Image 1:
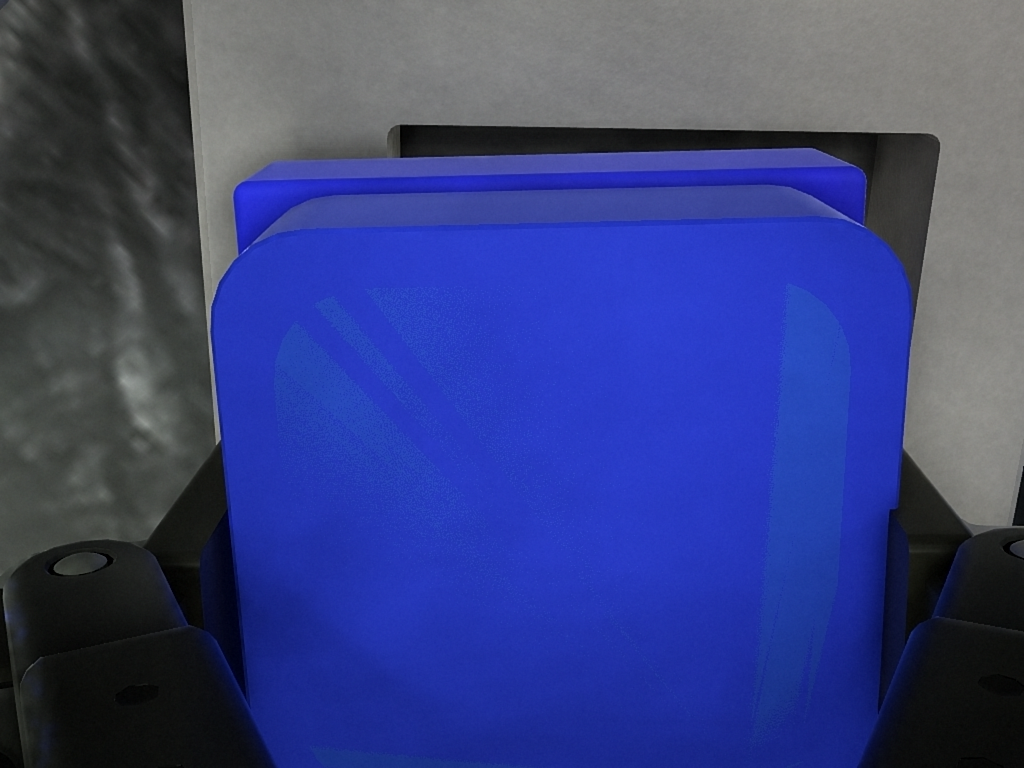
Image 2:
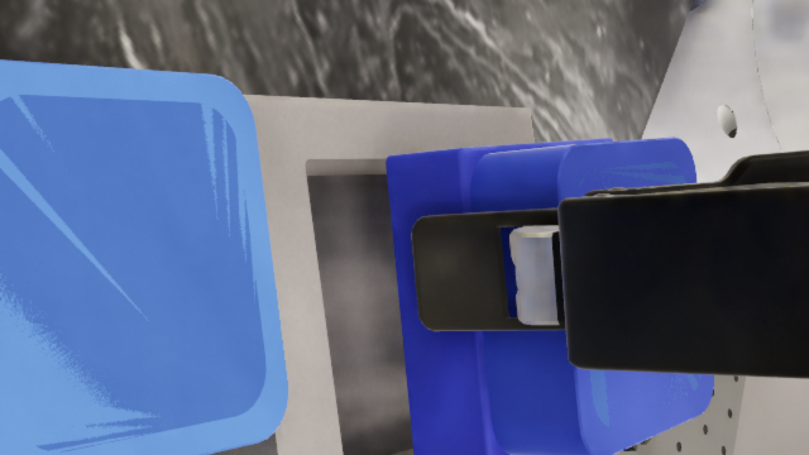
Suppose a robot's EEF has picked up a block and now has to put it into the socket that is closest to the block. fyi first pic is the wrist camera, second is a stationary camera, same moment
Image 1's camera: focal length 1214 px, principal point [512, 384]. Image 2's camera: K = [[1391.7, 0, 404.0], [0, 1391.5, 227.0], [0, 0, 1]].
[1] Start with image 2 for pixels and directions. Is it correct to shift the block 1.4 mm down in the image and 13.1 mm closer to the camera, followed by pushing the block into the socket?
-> No. Swing the block's rear end 5° up in the image, pivoting on its leading end. Twist it 2° clockwise, as seen from its rear end. Then make that move, and guide it straight in.
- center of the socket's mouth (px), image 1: [649, 388]
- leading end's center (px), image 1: [547, 418]
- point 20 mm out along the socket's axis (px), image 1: [672, 454]
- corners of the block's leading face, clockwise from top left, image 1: [263, 160], [822, 147], [797, 645], [304, 658]
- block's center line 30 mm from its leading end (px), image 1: [559, 517]
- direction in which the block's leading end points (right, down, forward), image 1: [-0.01, -0.29, 0.96]
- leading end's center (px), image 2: [485, 293]
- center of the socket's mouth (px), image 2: [424, 308]
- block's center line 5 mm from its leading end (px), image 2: [504, 293]
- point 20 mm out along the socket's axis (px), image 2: [501, 298]
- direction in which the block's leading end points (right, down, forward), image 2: [-0.80, 0.06, 0.60]
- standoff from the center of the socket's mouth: 7.3 mm
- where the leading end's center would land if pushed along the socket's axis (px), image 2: [458, 297]
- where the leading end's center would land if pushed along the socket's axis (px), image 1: [544, 396]
